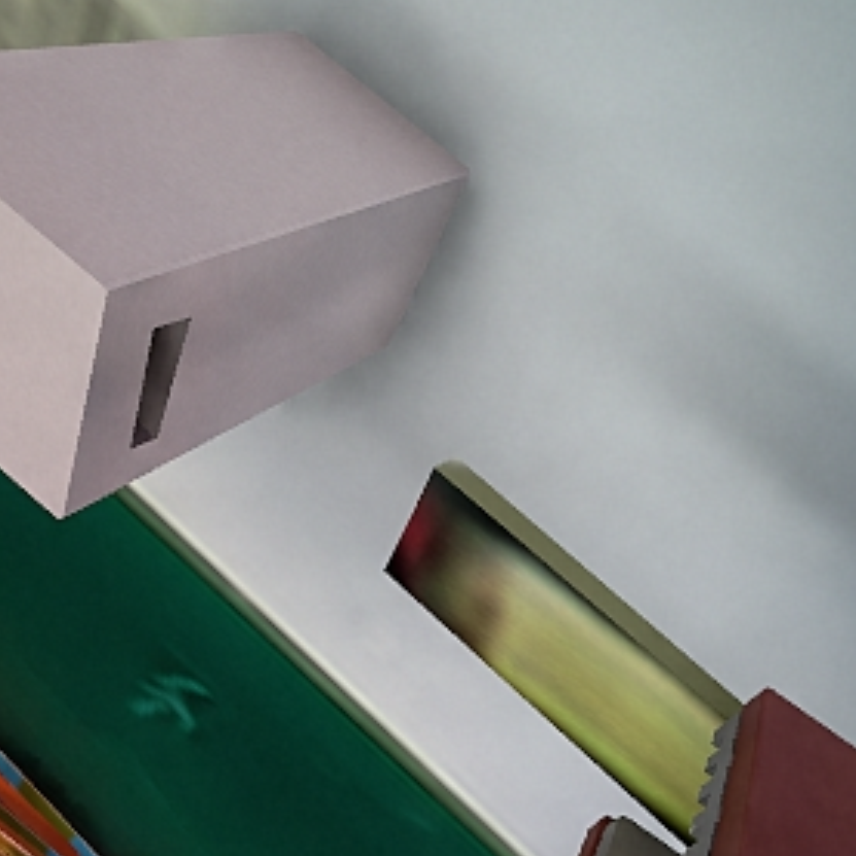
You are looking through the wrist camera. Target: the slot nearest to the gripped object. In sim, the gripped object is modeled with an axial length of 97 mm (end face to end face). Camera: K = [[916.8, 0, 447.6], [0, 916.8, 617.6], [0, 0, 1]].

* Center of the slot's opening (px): (155, 387)
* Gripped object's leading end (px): (412, 514)
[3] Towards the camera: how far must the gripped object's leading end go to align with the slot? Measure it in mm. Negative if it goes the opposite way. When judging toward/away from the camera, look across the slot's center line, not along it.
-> -2.9
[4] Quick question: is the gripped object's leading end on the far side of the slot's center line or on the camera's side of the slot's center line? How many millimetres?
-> Camera's side, 2.9 mm
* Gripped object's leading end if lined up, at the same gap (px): (370, 571)
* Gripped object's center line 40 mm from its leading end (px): (679, 749)
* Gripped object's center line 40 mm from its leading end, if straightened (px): (683, 742)
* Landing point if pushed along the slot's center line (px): (190, 327)
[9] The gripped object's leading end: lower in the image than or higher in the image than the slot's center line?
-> Higher
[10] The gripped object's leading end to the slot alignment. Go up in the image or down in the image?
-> Down
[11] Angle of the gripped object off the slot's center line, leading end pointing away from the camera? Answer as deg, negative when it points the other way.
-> 1.6
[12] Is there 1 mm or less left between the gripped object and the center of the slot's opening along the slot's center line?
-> No
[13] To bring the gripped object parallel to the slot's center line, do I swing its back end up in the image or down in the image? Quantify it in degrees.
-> Up, 1.3 deg
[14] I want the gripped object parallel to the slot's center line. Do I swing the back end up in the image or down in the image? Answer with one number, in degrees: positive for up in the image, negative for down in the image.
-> 1.3
